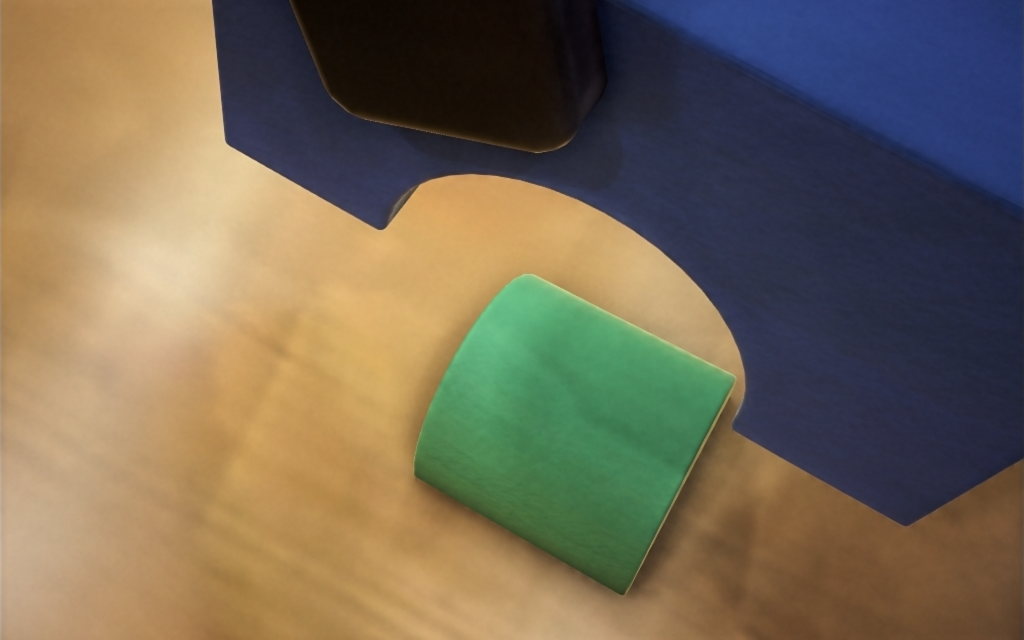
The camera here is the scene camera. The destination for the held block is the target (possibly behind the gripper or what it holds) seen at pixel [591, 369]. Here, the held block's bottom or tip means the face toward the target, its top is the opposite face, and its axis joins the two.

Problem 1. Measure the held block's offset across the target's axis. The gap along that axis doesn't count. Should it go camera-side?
No.

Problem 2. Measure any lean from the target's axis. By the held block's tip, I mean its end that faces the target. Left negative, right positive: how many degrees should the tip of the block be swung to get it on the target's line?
9°

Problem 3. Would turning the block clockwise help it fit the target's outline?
Yes.

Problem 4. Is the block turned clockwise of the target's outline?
No.

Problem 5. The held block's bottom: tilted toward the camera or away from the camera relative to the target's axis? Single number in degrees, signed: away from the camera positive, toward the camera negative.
+1

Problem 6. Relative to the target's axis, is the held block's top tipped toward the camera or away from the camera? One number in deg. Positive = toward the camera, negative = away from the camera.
+1
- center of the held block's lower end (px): (628, 204)
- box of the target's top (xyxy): [462, 286, 714, 461]
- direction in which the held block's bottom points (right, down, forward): [-0.19, 0.49, 0.85]
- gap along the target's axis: 37.6 mm
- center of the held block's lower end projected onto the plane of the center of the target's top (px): (589, 380)
